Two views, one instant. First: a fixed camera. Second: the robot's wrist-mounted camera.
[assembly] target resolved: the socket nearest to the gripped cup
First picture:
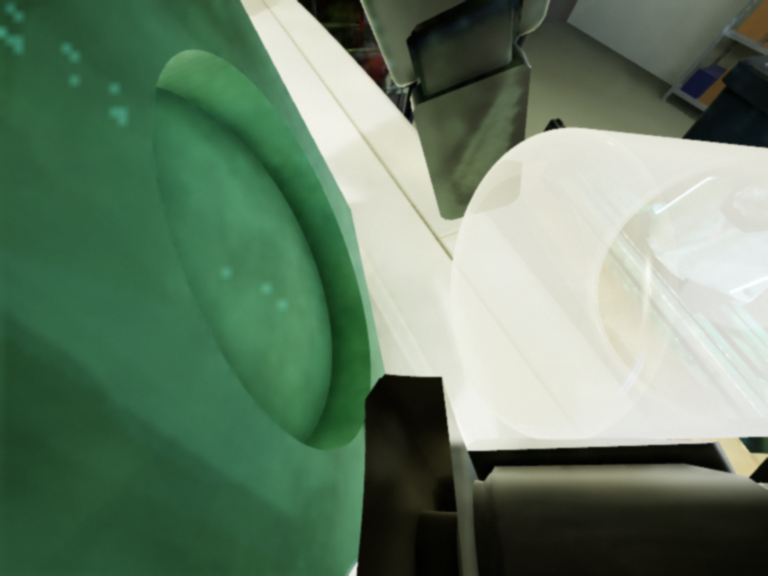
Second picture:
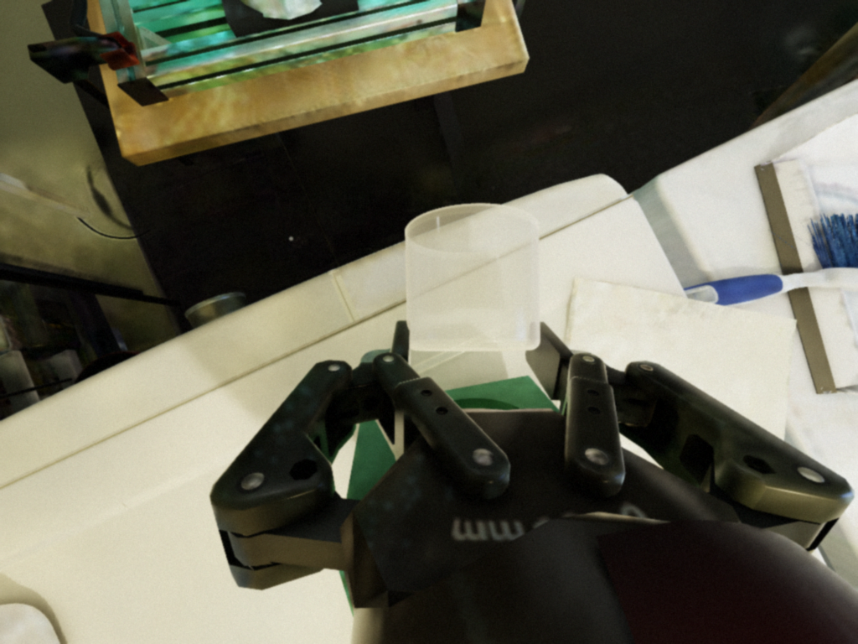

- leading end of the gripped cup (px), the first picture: [498, 284]
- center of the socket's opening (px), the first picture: [315, 259]
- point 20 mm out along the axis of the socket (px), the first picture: [411, 228]
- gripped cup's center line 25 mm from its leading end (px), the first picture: [596, 288]
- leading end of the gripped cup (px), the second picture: [472, 350]
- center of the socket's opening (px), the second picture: [467, 437]
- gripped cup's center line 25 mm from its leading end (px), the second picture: [471, 298]
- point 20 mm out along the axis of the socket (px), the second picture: [461, 398]
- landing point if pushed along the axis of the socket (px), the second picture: [479, 414]
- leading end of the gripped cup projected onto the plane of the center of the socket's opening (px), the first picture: [350, 327]
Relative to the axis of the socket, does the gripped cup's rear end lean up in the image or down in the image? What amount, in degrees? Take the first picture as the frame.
down, 19°
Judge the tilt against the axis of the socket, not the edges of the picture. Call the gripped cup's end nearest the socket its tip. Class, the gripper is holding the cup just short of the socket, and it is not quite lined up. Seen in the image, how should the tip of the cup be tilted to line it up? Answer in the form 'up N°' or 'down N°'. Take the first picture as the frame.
down 19°
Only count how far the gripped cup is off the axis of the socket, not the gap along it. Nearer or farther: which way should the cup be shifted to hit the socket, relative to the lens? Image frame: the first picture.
Nearer
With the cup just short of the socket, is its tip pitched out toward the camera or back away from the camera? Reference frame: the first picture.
Out toward the camera
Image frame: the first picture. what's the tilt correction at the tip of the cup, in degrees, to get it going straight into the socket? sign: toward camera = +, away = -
-16°
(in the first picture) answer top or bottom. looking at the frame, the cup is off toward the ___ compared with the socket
bottom
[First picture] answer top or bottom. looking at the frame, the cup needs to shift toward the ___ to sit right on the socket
top
